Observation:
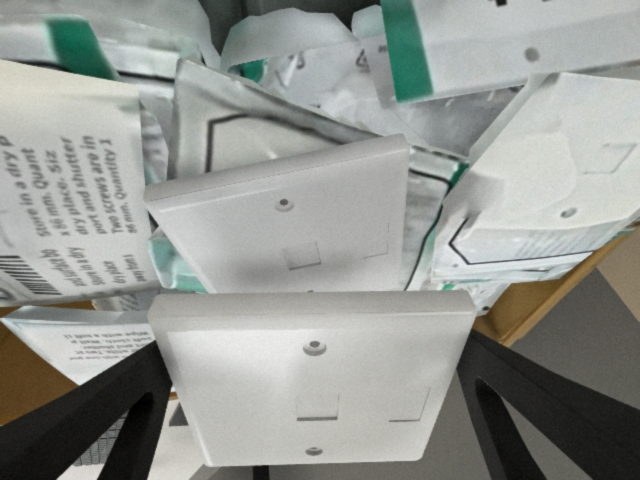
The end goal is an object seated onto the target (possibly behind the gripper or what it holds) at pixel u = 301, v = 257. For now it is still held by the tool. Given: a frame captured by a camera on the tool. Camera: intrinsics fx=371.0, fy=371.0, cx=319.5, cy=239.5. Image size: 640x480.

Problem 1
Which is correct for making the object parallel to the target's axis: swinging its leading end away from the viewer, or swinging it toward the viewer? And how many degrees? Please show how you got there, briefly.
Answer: Leading end at [313, 383]
10 mm back along its center line: [314, 410]
If it were straight, that would be at [318, 413]
The difference has a component of 2.1 px toward the viewer
At about 0.82 px/mm, that's 2.1 / 0.82 = 2.6 mm
Its back end leans asin(2.6 / 10) = 15° that way, so its leading end points away from the viewer
Answer: toward, 15°
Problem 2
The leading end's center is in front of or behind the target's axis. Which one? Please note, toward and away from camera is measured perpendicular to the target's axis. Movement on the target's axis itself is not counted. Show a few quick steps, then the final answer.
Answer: Leading end at [313, 383], target at [301, 257]
Gap along the axis ≈ 47.4 mm
Pushed straight on, it lands at [296, 272]
Its miss has a component of 14.3 px away from the viewer
Scale that way ≈ 1.38 px/mm
Offset = 14.3 / 1.38 = 10.4 mm
Answer: behind
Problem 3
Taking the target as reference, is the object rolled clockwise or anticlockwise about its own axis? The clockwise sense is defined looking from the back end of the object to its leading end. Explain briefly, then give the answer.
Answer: Across its leading end, its midline runs from [185, 386] to [438, 380]
Matched to the target, that would run from [191, 398] to [441, 367]
So it's rolled about 10° clockwise
Answer: clockwise
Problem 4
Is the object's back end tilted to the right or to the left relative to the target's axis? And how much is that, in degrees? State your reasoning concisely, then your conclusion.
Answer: Leading end at [313, 383]
10 mm back along its center line: [314, 410]
If it were straight, that would be at [318, 413]
The difference has a component of 3.4 px to the left
At about 3.03 px/mm, that's 3.4 / 3.03 = 1.1 mm
Its back end leans asin(1.1 / 10) = 6° that way, so its leading end points to the right
Answer: left, 6°
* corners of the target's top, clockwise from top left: [148, 207], [410, 151], [400, 288], [232, 324]
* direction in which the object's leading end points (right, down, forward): [-0.03, -0.59, 0.80]
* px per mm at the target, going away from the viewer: 1.5
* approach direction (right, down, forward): [-0.16, -0.76, 0.62]
